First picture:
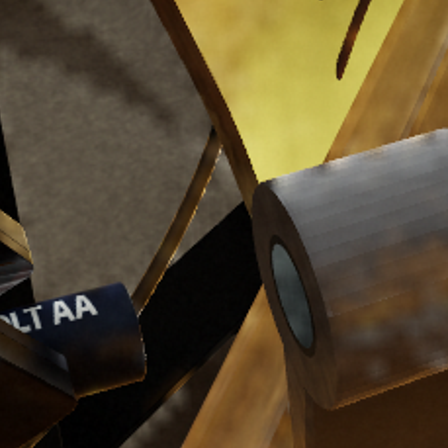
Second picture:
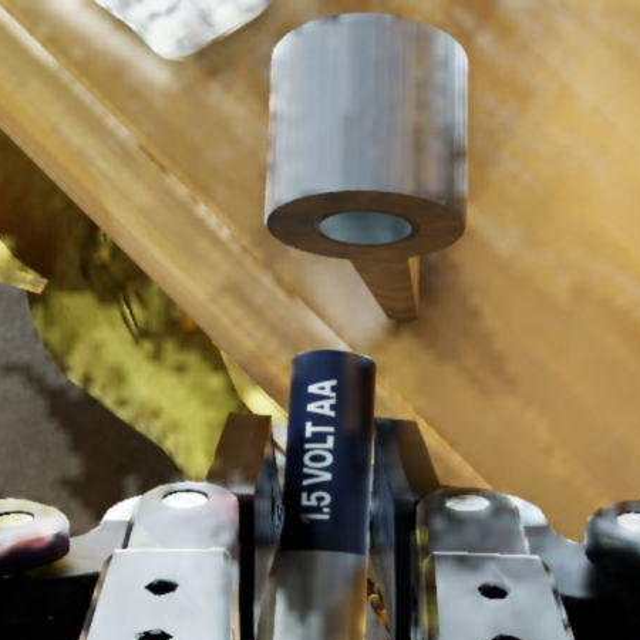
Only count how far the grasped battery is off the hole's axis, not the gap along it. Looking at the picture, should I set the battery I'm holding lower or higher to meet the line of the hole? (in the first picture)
lower
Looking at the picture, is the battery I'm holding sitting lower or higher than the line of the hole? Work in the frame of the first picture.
higher
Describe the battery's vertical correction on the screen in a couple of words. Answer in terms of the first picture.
Move it down
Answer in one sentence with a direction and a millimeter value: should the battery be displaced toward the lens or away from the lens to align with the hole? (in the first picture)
It should be displaced 4.9 mm toward the lens.
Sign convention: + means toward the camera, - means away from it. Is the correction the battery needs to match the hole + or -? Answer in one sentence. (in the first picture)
The correction is +.
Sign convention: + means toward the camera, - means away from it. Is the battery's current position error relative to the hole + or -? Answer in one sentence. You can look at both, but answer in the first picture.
The error is -.
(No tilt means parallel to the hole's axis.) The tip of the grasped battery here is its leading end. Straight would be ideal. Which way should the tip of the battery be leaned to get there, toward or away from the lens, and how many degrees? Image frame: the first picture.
Toward the lens, 2°
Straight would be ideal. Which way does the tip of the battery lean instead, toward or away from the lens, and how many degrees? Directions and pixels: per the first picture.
Away from the lens, 2°
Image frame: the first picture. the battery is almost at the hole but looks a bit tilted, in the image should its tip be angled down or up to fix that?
its tip should be angled up.
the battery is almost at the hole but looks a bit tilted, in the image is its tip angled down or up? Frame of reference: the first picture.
its tip is angled down.
